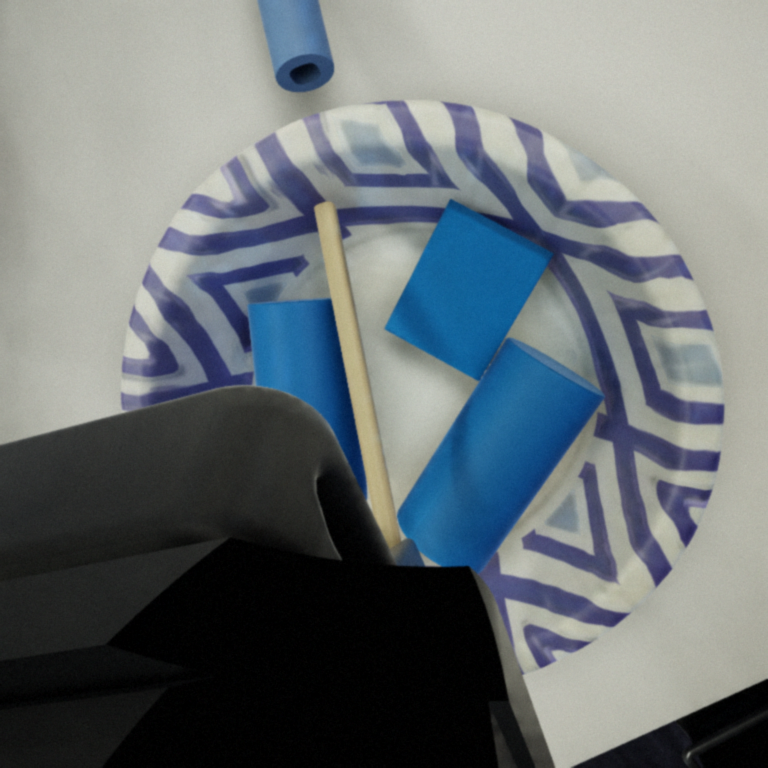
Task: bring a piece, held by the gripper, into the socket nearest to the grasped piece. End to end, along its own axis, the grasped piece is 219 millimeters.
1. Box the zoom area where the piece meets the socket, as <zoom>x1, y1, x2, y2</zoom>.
<zoom>130, 20, 480, 370</zoom>
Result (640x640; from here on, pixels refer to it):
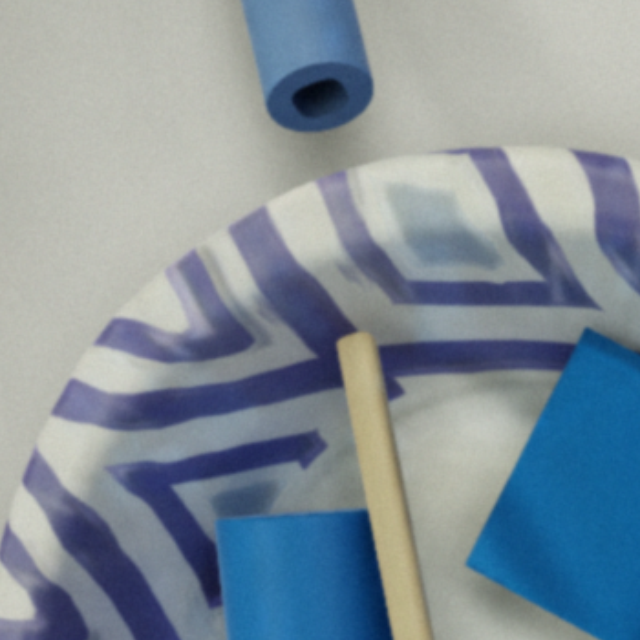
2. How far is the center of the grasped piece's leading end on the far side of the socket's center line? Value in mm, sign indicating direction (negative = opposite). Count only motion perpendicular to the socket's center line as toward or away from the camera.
6.9
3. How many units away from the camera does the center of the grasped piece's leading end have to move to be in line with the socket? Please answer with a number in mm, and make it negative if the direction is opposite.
-6.9
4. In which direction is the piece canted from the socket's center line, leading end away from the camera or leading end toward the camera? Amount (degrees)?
away, 6°
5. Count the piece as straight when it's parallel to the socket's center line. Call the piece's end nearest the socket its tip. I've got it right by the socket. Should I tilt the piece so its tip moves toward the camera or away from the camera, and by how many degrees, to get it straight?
Tip toward the camera, 6°
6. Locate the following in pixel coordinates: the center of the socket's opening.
x=320, y=98
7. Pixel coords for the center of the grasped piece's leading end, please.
x=356, y=341
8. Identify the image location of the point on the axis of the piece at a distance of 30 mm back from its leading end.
x=395, y=543
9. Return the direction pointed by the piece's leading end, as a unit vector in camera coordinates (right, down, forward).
[-0.19, -0.97, 0.17]
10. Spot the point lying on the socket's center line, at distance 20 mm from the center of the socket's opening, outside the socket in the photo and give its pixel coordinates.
x=353, y=238
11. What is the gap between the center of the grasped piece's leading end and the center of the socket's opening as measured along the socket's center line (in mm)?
31.1 mm
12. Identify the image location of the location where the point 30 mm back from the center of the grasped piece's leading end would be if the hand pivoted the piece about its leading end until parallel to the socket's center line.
x=405, y=547
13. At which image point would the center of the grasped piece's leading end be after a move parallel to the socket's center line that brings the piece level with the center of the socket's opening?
x=306, y=132
